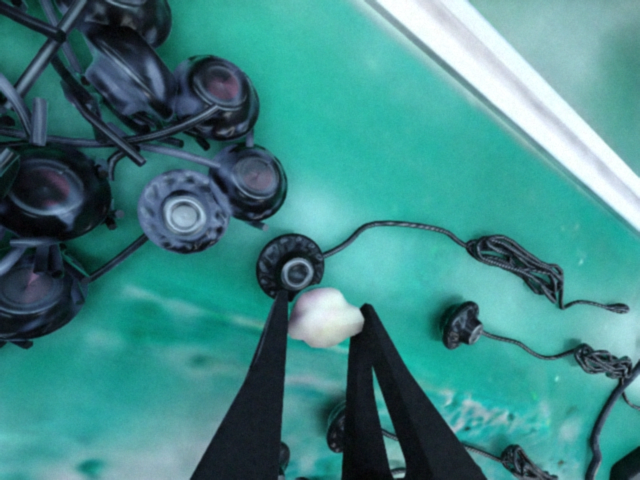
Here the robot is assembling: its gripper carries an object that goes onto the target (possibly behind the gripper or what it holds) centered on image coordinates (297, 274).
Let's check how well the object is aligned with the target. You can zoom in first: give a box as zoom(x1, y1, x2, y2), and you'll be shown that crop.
zoom(240, 210, 380, 350)
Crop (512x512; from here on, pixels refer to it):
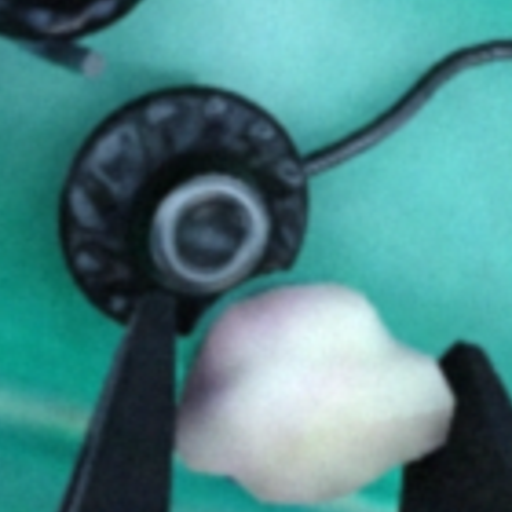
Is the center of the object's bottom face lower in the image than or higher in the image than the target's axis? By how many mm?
6.7 mm lower
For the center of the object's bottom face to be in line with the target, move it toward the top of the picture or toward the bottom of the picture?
Up
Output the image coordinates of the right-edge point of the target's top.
[270, 228]
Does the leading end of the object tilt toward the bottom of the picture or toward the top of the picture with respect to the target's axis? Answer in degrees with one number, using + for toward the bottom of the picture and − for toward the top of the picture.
-3
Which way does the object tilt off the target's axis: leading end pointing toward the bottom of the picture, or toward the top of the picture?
Up
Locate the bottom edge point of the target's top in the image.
[212, 295]
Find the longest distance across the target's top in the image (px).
127
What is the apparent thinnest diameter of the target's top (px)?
114
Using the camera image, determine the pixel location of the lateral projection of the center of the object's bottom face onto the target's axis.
[294, 313]
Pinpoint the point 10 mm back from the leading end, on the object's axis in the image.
[300, 408]
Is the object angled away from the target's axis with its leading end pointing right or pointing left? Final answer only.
Right
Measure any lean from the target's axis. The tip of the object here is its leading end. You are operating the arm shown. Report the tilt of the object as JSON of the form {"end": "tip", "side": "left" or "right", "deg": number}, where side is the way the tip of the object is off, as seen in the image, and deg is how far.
{"end": "tip", "side": "right", "deg": 12}
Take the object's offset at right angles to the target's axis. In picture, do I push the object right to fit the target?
Yes
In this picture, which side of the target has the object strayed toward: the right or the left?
It has strayed toward the left.
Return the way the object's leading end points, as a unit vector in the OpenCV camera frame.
[-0.17, -0.24, 0.96]
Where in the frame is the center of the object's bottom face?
[286, 367]
